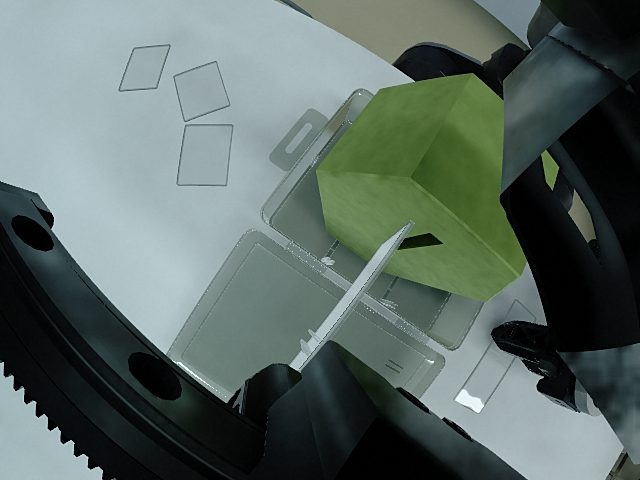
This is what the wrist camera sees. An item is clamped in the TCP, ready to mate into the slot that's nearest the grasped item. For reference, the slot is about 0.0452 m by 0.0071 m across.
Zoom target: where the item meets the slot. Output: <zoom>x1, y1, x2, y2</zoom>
<zoom>270, 120, 530, 380</zoom>
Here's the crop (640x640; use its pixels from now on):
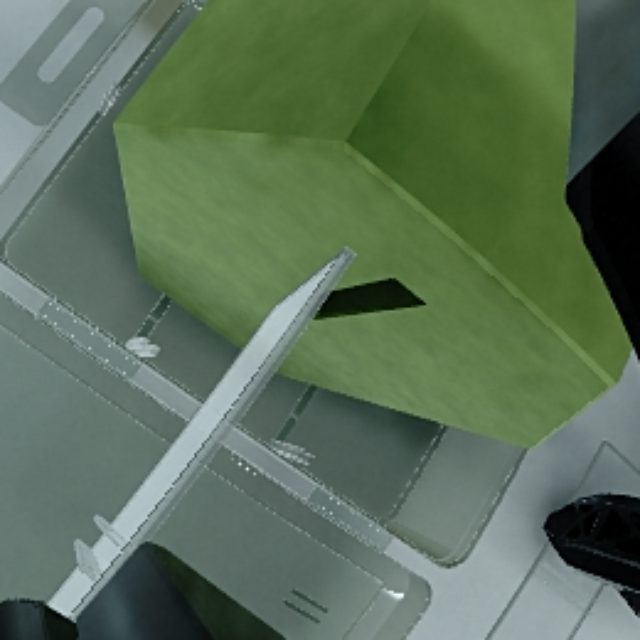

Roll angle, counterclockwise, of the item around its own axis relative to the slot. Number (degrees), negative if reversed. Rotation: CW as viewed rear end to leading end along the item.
8

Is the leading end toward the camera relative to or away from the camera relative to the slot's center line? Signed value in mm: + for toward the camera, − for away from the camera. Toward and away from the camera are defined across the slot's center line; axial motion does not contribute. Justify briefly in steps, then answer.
Leading end at x=308, y=284, slot at x=348, y=302
Gap along the axis ≈ 3.3 mm
Pushed straight in, it lands at x=318, y=268
Its miss has a component of 12.8 px toward the camera
Scale that way ≈ 1.79 px/mm
Offset = 12.8 / 1.79 = 7.2 mm
Answer: 7.2

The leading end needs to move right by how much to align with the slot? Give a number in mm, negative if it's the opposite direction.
7.5

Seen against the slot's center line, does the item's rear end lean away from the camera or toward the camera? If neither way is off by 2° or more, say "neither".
toward

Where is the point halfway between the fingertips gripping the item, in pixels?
x=29, y=637

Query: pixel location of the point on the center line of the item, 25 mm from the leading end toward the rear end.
x=222, y=403

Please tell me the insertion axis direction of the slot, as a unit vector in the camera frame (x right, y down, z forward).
[0.57, -0.81, 0.15]

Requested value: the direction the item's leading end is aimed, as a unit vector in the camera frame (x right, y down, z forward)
[0.61, -0.76, 0.23]

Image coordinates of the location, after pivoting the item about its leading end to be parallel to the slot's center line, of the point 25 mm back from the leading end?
x=227, y=409
